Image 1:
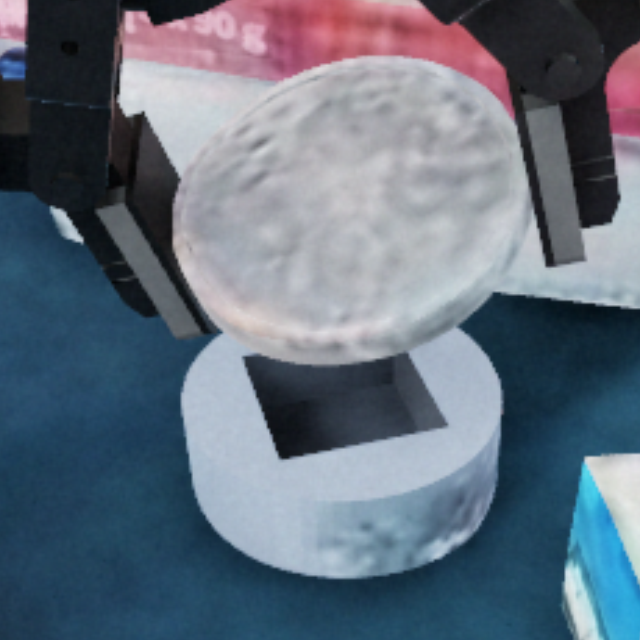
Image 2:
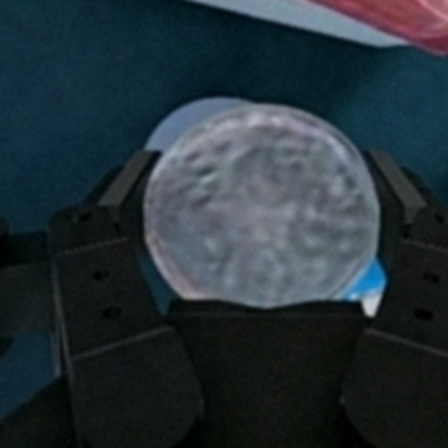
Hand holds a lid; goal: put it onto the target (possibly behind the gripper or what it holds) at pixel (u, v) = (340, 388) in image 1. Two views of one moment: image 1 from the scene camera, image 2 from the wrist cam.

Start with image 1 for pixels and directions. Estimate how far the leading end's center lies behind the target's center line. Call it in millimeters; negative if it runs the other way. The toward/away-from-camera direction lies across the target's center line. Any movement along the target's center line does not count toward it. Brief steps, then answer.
Image 1: leading end at x=350, y=213, target at x=340, y=388
Image 2: leading end at x=260, y=210, target at x=225, y=186
Let g be the gap along the axis, d the offset away from image 1's camera, and s the offset to the right in image 1
s ≈ 2.7 mm
In image 1 it looks 29.5 mm out along the axis: 0.78 g + 0.63 d = 29.5
In image 2 it looks 11.0 mm out along the axis: 0.26 g - 0.73 d + 0.64 s = 11.0
Solving: g = 37.3 mm, d = 0.6 mm
Answer: 0.6
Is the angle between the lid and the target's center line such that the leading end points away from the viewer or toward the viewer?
away
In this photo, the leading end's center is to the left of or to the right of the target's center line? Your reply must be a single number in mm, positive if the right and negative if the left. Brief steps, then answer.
Leading end at x=350, y=213, target at x=340, y=388
Gap along the axis ≈ 37.4 mm
Pushed straight on, it lands at x=354, y=386
Its miss has a component of 14.6 px to the right
Scale that way ≈ 5.4 px/mm
Offset = 14.6 / 5.4 = 2.7 mm
Answer: 2.7
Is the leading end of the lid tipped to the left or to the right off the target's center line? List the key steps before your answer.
Leading end at x=350, y=213
10 mm back along its center line: x=335, y=177
If it were straight, that would be at x=349, y=162
The difference has a component of 14.3 px to the left
At about 6.09 px/mm, that's 14.3 / 6.09 = 2.3 mm
Its back end leans asin(2.3 / 10) = 13° that way, so its leading end points to the right
Answer: right
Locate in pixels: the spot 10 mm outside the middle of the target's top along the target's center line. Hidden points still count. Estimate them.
x=338, y=345
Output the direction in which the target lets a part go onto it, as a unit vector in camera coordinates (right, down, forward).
[0.07, 0.84, 0.53]
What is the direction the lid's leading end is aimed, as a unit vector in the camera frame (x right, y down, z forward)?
[0.31, 0.58, 0.75]
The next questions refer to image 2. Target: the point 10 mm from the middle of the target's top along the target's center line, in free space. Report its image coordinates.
x=231, y=192
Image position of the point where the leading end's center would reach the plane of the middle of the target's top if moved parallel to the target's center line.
x=233, y=184
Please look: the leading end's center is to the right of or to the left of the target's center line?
right
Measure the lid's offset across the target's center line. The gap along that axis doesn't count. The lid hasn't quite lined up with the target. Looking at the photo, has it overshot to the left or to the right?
It has overshot to the right.
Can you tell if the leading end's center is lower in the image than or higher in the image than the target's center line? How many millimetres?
higher, 0.7 mm
